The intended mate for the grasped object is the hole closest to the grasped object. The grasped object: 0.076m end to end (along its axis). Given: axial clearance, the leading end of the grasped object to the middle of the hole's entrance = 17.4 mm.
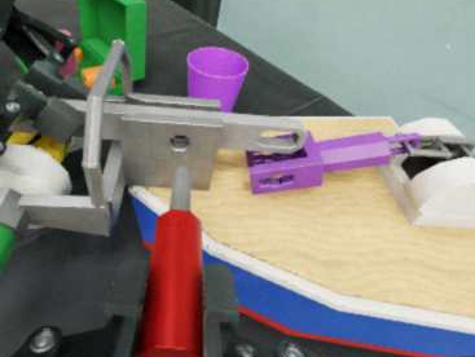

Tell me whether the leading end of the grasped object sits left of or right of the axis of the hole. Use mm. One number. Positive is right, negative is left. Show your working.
Leading end at (182, 169), hole at (180, 143)
Gap along the axis ≈ 17.4 mm
Pushed straight in, it lands at (183, 143)
Its miss has a component of 3.8 px right
Scale that way ≈ 1.97 px/mm
Offset = 3.8 / 1.97 = 1.9 mm
Final answer: +1.9

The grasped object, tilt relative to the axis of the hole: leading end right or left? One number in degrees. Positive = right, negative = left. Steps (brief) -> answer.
Leading end at (182, 169)
50 mm back along its center line: (175, 266)
If it were straight, that would be at (178, 282)
The difference has a component of 3.1 px left
At about 3.07 px/mm, that's 3.1 / 3.07 = 1.0 mm
Its rear end leans asin(1.0 / 50) = 1° that way, so its leading end points right
Final answer: +1

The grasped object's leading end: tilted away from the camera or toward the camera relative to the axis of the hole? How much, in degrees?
Away, 12°
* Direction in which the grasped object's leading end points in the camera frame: [0.03, -0.51, 0.86]
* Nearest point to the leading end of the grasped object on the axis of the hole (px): (178, 169)
